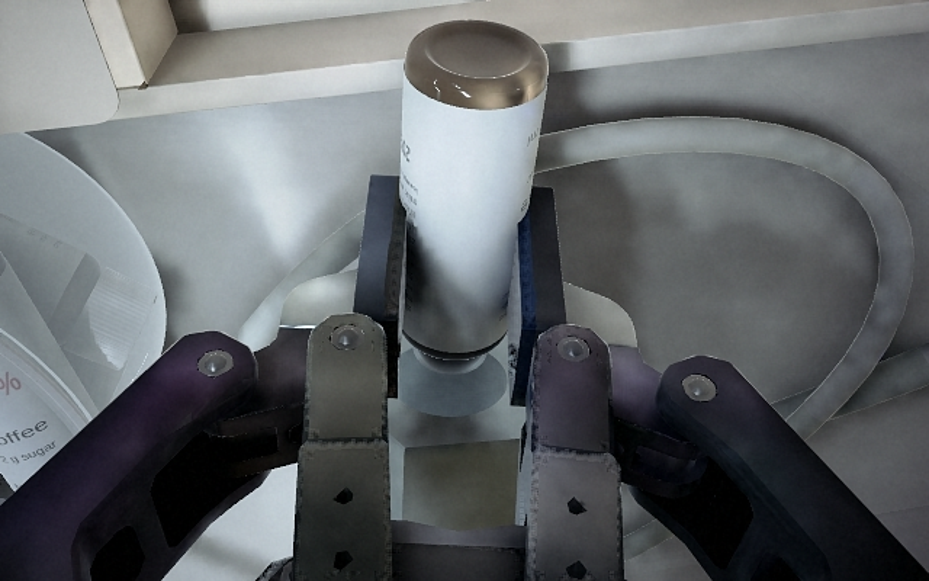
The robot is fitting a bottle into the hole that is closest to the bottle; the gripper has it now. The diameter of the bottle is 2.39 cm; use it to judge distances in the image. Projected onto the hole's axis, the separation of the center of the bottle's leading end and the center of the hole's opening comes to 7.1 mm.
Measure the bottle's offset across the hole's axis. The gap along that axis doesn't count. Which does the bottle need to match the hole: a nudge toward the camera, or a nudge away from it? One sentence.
It needs a nudge toward the camera.
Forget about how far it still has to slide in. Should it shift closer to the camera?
Yes
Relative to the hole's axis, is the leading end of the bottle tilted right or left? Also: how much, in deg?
1° left
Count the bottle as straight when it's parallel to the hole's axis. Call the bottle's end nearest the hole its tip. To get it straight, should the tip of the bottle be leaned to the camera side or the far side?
Lean it 10° to the camera side.
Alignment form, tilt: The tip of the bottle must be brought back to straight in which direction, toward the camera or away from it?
The tip must be brought back 10° toward the camera.
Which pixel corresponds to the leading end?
[450, 346]
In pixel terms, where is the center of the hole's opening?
[448, 377]
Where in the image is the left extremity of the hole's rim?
[388, 373]
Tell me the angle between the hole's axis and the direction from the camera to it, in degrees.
52
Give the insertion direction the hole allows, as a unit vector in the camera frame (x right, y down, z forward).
[-0.06, 0.84, 0.55]
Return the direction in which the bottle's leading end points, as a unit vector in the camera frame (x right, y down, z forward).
[-0.07, 0.73, 0.68]
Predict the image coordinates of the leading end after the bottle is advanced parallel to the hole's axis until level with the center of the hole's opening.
[448, 372]
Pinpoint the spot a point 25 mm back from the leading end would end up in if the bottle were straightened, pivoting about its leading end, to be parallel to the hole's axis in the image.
[456, 245]
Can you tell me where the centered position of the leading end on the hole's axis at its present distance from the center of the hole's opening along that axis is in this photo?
[449, 350]
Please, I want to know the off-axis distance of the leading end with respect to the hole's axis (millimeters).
1.5
